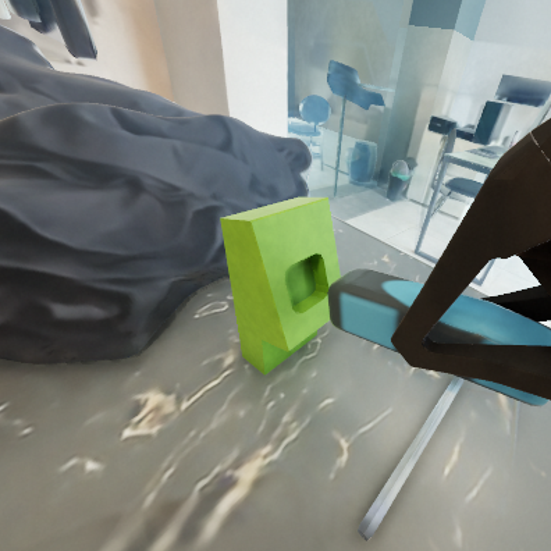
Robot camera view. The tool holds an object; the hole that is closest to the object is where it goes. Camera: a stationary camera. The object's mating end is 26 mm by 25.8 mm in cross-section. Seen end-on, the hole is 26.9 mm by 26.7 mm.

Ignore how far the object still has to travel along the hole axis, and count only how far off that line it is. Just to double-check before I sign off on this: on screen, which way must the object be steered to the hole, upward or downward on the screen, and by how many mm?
Upward, 1.5 mm

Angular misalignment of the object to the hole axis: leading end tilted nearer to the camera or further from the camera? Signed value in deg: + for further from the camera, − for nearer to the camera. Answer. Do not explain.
-6.7

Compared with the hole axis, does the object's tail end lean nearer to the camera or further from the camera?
Further

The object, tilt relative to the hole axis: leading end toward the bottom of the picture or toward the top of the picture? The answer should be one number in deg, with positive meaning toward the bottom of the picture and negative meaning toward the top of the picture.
-3.5

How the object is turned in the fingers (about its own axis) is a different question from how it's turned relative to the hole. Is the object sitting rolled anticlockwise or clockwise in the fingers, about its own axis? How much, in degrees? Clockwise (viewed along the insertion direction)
Clockwise, 0.3°

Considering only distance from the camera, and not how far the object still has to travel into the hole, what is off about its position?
It is too far from the camera

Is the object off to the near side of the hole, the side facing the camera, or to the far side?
far

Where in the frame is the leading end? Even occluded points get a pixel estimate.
[340, 294]

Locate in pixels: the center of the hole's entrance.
[308, 283]

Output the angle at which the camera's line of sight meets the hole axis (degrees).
45.3°

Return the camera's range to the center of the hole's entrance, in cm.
14.5 cm

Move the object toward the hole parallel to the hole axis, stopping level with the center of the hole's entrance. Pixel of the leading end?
[314, 288]

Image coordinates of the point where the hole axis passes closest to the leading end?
[334, 290]

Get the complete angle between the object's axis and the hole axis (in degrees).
7.6°
